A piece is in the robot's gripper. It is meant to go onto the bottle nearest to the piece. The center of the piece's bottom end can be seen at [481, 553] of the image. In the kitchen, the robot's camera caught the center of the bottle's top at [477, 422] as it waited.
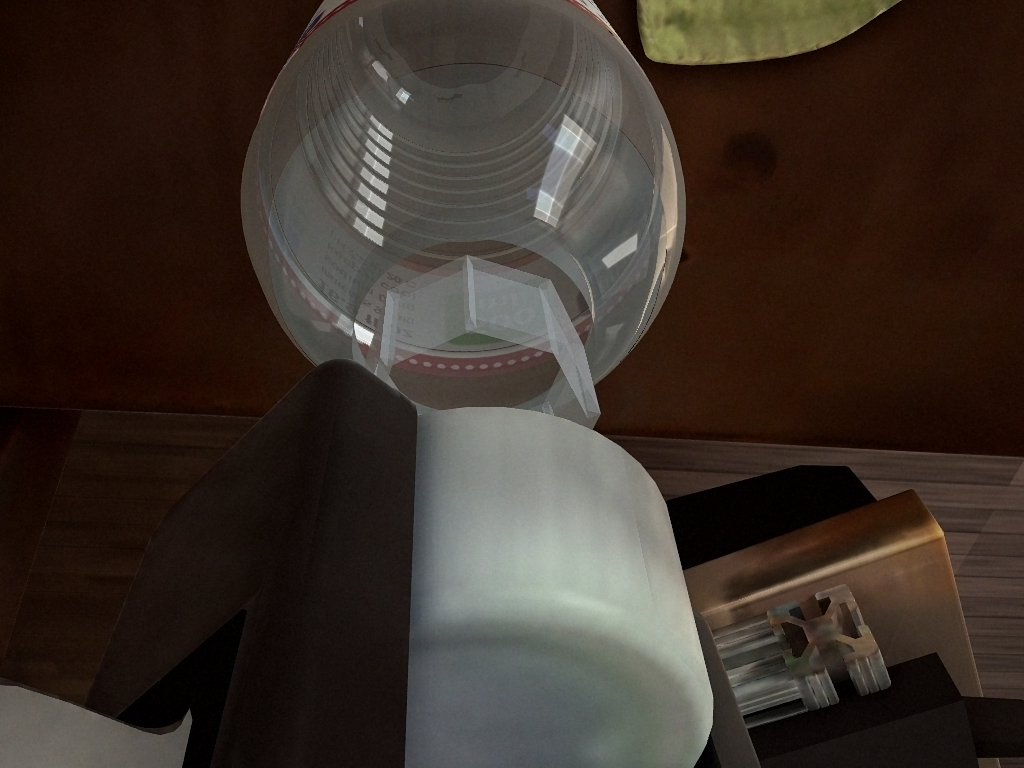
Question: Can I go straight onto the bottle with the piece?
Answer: No. Move the piece 3 mm away from the camera. Then guide it straight on.

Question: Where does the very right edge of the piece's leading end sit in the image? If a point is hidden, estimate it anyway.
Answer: [669, 544]

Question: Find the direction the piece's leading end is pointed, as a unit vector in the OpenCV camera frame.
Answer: [-0.05, -0.59, 0.80]

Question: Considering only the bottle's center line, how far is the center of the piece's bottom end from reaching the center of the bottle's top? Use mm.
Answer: 20 mm

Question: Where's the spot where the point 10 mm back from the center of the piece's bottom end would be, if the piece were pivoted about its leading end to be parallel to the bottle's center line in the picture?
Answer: [487, 660]

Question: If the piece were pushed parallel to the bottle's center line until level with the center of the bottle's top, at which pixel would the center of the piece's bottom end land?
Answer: [474, 401]

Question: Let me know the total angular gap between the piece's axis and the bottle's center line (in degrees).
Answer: 1.5°
